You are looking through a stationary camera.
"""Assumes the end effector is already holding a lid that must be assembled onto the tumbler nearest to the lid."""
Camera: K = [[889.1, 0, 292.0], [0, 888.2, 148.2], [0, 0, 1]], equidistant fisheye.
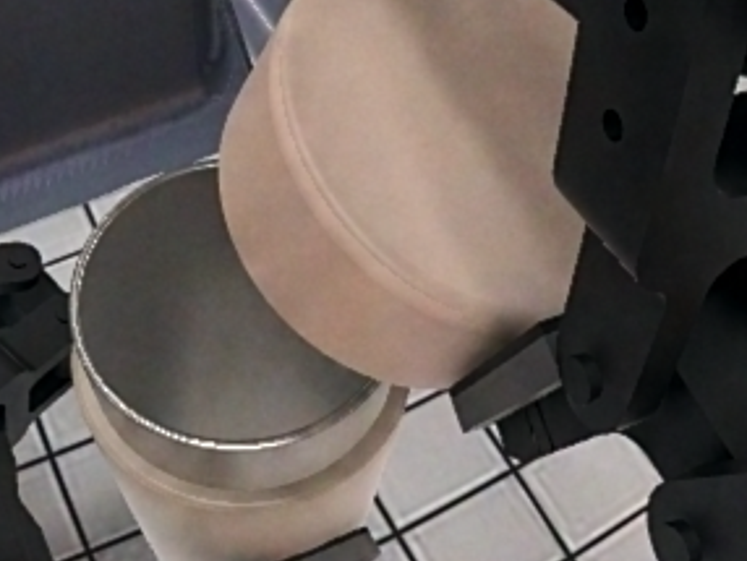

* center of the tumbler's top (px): (237, 289)
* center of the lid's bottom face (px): (409, 198)
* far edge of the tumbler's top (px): (256, 155)
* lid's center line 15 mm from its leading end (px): (454, 152)
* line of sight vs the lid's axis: 39 deg
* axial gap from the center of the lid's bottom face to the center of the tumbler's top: 12.0 mm
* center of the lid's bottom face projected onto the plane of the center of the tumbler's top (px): (400, 239)
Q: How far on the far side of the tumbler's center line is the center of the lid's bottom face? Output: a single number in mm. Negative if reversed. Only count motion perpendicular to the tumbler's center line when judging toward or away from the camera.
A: 12.4
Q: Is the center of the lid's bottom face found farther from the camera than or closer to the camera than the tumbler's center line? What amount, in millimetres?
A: 12.4 mm farther
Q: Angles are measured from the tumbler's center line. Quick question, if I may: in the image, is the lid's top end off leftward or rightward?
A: It is off 20° rightward.
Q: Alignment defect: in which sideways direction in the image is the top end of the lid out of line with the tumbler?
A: Right
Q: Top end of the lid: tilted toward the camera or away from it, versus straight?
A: Toward
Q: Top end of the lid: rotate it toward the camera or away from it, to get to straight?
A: Away
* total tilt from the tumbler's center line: 21 deg
